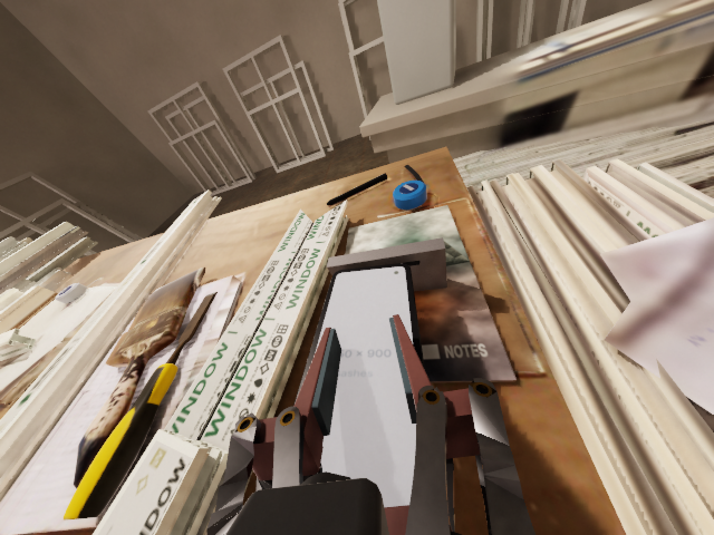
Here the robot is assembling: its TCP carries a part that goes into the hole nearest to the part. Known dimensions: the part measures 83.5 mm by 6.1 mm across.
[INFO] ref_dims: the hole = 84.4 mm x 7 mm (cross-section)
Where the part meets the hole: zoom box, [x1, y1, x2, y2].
[230, 225, 540, 535]
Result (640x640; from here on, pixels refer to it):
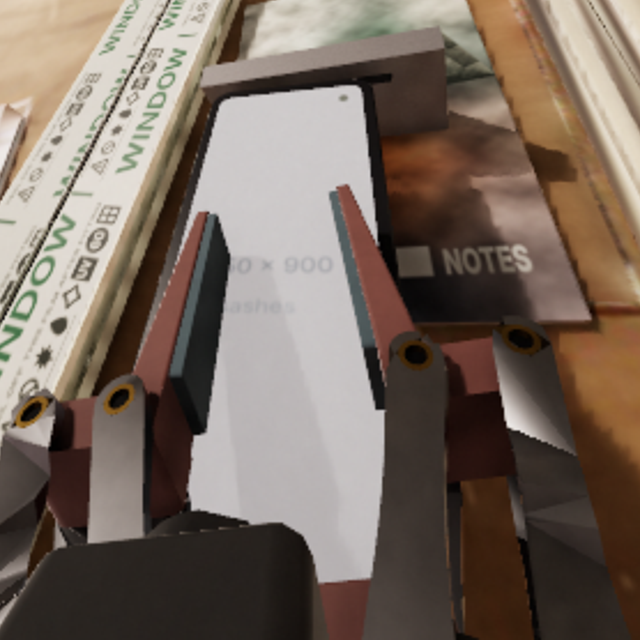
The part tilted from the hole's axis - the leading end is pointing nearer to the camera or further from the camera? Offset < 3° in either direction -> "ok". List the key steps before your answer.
Leading end at (290, 88)
50 mm back along its center line: (283, 161)
If it were straight, that would be at (284, 173)
The difference has a component of 10.3 px nearer to the camera
At about 1.13 px/mm, that's 10.3 / 1.13 = 9.1 mm
Its rear end leans asin(9.1 / 50) = 10° that way, so its leading end points further from the camera
Answer: further
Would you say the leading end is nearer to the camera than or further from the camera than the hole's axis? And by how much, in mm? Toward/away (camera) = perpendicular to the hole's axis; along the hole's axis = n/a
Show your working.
Leading end at (290, 88), hole at (312, 88)
Gap along the axis ≈ 5.7 mm
Pushed straight in, it lands at (291, 80)
Its miss has a component of 7.4 px nearer to the camera
Scale that way ≈ 1.21 px/mm
Offset = 7.4 / 1.21 = 6.1 mm
Answer: 6.1 mm nearer
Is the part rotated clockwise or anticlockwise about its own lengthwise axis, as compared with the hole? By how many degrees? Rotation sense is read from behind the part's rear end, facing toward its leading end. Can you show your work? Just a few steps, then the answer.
Across its leading end, its midline runs from (227, 95) to (358, 81)
Matched to the hole, that would run from (229, 99) to (357, 76)
So it's rolled about 5° clockwise
Answer: 5° clockwise
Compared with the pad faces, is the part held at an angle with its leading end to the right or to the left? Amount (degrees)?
9° right
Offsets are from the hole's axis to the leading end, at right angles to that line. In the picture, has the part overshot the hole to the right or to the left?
It has overshot to the left.
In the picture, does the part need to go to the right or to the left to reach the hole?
It needs to go to the right.
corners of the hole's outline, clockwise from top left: (238, 95), (391, 72), (393, 81), (242, 102)
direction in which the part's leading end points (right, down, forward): [0.11, -0.63, 0.77]
